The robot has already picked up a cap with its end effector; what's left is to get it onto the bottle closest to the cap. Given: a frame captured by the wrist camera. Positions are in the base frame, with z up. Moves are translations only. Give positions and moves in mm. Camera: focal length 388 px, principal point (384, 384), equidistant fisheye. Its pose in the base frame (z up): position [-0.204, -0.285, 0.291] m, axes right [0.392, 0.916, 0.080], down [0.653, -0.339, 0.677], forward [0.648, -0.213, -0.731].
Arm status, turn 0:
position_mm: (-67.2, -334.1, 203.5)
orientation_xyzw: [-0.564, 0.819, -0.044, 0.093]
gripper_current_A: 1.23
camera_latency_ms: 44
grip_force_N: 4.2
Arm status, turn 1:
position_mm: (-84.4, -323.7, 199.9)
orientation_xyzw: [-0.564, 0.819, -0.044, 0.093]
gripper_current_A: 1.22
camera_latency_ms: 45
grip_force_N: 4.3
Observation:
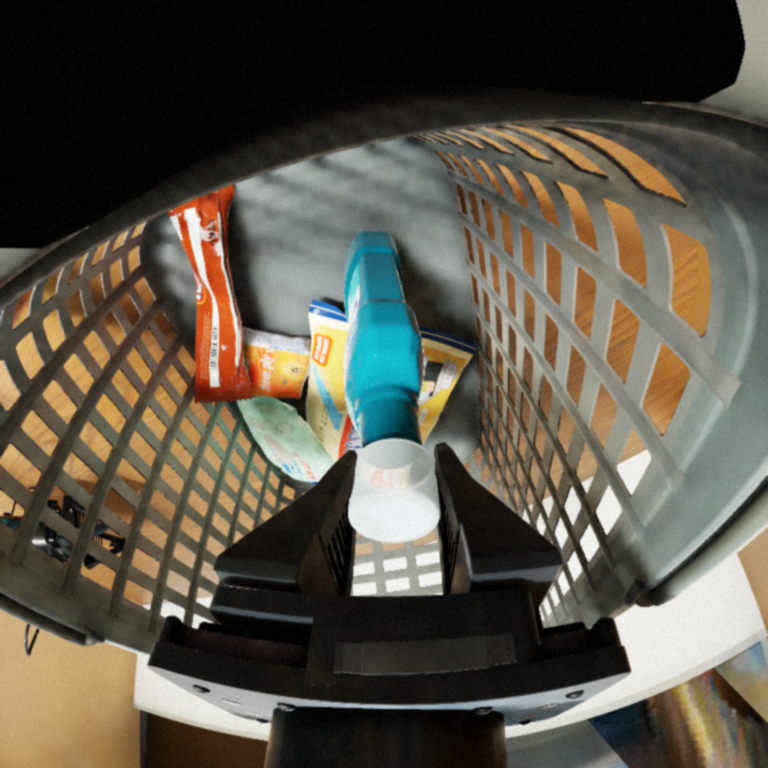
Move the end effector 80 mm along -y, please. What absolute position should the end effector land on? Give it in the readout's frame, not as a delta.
(-84.4, -403.7, 199.9)
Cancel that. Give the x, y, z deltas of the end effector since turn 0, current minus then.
(-17.2, 10.4, -3.6)
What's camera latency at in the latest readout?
45 ms
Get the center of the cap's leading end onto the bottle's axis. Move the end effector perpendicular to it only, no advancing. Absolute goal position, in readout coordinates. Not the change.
(-84.4, -323.8, 199.9)
